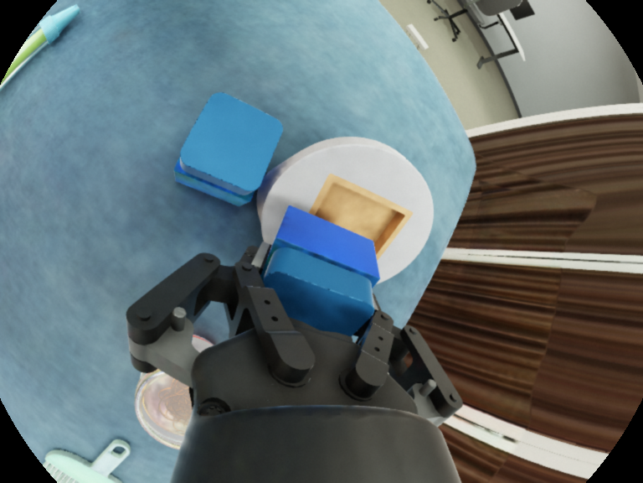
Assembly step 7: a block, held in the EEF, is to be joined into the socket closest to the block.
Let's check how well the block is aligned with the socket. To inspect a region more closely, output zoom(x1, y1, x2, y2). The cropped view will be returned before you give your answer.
zoom(180, 90, 480, 390)
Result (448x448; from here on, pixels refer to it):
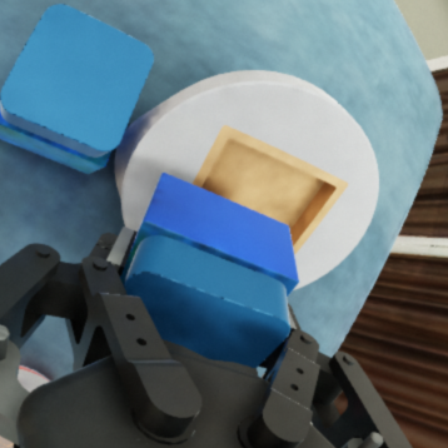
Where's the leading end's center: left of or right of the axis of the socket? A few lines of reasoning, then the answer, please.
Leading end at (200, 249), socket at (255, 212)
Gap along the axis ≈ 20.7 mm
Pushed straight in, it lands at (199, 223)
Its miss has a component of 56.5 px left
Scale that way ≈ 1.93 px/mm
Offset = 56.5 / 1.93 = 29.3 mm
=> left
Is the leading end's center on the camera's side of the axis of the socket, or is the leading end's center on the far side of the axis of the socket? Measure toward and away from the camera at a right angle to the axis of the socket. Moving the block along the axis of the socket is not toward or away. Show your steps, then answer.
Leading end at (200, 249), socket at (255, 212)
Gap along the axis ≈ 20.7 mm
Pushed straight in, it lands at (199, 223)
Its miss has a component of 4.1 px away from the camera
Scale that way ≈ 1.55 px/mm
Offset = 4.1 / 1.55 = 2.6 mm
=> far side
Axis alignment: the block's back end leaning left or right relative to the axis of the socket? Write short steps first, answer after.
Leading end at (200, 249)
50 mm back along its center line: (189, 331)
If it were straight, that would be at (203, 335)
The difference has a component of 12.5 px left
At about 2.61 px/mm, that's 12.5 / 2.61 = 4.8 mm
Its back end leans asin(4.8 / 50) = 6° that way, so its leading end points right
=> left
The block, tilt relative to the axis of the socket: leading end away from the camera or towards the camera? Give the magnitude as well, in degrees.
away, 4 deg
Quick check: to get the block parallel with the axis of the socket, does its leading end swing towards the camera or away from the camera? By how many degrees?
towards, 4 deg
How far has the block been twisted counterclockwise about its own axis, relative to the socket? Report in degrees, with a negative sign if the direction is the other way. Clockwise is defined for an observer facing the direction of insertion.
1
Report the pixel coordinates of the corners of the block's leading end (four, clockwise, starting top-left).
(162, 171), (290, 225), (230, 309), (122, 269)
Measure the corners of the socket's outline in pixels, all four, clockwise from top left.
(228, 137), (337, 187), (274, 269), (175, 236)
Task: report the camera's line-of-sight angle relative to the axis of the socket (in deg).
37 deg
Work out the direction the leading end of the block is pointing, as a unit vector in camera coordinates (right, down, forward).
[0.06, -0.57, 0.82]
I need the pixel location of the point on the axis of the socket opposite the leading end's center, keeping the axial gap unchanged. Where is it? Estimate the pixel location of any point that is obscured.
(261, 237)
